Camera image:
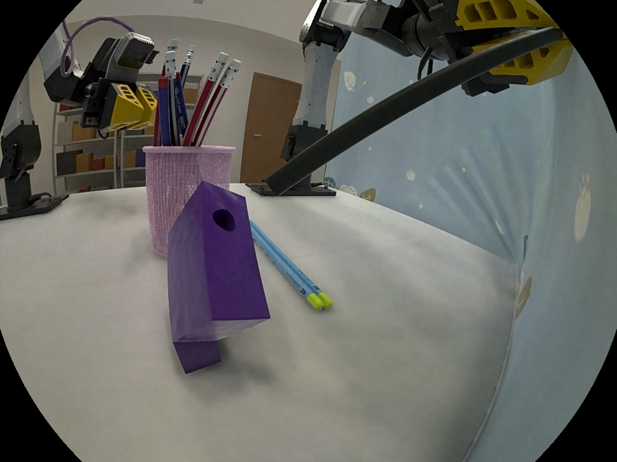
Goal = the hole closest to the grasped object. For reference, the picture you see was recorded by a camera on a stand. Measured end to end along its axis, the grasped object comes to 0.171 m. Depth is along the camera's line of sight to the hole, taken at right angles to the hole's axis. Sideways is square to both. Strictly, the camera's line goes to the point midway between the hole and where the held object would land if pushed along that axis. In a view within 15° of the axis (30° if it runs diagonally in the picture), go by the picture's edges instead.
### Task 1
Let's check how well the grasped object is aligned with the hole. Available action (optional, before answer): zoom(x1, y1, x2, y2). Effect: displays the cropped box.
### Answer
zoom(150, 70, 360, 280)
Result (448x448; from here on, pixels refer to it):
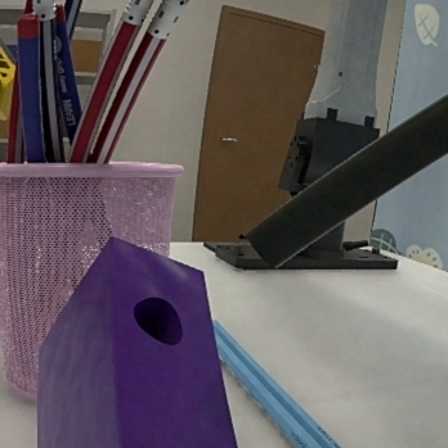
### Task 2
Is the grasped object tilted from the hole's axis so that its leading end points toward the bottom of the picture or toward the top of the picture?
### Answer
Up
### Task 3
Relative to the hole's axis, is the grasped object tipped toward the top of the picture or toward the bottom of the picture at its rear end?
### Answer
Down
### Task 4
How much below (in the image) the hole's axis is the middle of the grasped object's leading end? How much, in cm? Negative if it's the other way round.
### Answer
0.37
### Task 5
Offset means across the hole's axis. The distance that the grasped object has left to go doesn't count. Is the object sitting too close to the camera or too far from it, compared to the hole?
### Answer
Too far
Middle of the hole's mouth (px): (159, 319)
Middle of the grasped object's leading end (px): (263, 247)
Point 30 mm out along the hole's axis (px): (275, 201)
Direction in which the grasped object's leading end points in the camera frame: [-0.81, 0.48, 0.34]
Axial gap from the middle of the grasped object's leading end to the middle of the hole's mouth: 2.22 cm
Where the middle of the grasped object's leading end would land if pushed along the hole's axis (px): (182, 326)
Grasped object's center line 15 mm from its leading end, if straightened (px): (334, 183)
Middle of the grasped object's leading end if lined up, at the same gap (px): (239, 236)
